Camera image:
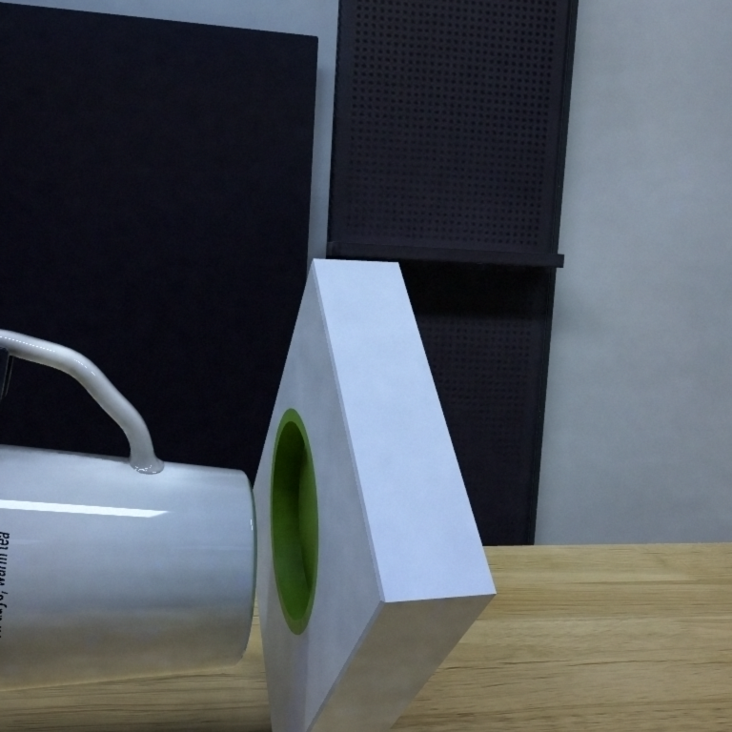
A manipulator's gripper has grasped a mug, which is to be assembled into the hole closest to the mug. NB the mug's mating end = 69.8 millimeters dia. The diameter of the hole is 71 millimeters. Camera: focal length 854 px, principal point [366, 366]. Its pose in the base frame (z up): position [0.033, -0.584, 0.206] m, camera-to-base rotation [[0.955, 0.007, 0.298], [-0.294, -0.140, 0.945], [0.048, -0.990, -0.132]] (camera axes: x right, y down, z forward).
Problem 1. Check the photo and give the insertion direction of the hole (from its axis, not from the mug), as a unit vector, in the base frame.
[1.00, 0.00, 0.00]
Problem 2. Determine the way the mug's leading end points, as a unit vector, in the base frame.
[1.00, -0.01, -0.07]
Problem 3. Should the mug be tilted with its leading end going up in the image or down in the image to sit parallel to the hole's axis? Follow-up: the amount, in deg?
Up, 4 degrees
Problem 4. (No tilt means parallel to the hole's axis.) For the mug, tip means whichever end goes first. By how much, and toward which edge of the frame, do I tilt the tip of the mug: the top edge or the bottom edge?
4° toward the top edge
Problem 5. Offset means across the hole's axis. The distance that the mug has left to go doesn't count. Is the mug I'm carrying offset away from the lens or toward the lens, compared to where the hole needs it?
It's offset away from the lens.
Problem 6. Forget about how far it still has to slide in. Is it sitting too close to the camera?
No
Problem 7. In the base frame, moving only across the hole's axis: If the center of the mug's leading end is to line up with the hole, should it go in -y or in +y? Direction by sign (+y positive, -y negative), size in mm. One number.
+0.3
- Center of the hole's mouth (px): [291, 519]
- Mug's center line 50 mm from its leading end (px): [94, 565]
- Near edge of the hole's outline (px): [314, 515]
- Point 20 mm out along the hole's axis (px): [236, 521]
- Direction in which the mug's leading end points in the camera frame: [0.95, 0.08, 0.30]
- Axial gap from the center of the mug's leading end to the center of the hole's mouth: 18.0 mm
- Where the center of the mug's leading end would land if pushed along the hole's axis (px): [289, 563]
